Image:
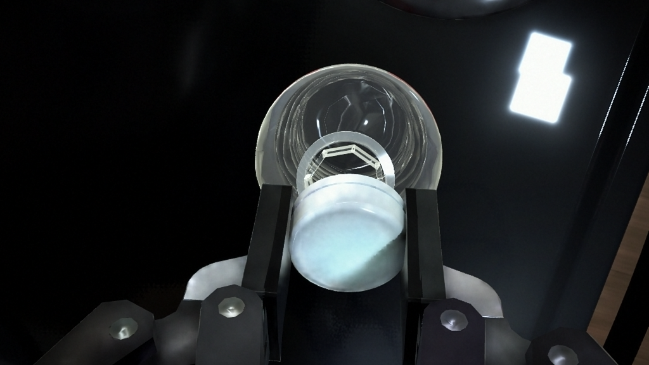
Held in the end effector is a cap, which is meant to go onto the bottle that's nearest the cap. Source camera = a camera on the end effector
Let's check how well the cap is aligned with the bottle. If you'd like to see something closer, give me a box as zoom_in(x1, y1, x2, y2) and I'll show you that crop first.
zoom_in(270, 80, 460, 270)
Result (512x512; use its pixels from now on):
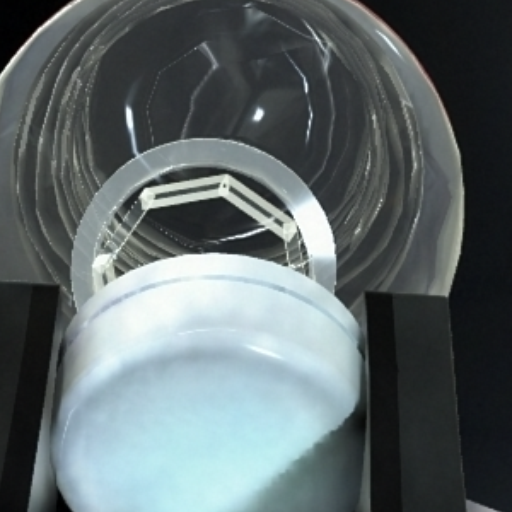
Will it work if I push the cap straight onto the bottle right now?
No. Swing the cap's back end 26° up in the image, pivoting on its leading end. Move the cap 2.2 mm left and 2.9 mm up in the image. Then push it straight on.
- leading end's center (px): (213, 377)
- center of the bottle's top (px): (201, 291)
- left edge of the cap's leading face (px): (55, 373)
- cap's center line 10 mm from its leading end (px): (207, 451)
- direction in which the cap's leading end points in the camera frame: [0.08, -0.58, 0.81]
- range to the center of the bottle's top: 18.7 cm
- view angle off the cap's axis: 39°
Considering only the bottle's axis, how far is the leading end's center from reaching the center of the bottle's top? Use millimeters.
Unclear when looking along the axis: about 10 to 30 mm. A look from the side would settle it.
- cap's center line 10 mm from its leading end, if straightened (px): (209, 404)
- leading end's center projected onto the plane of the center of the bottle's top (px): (222, 319)
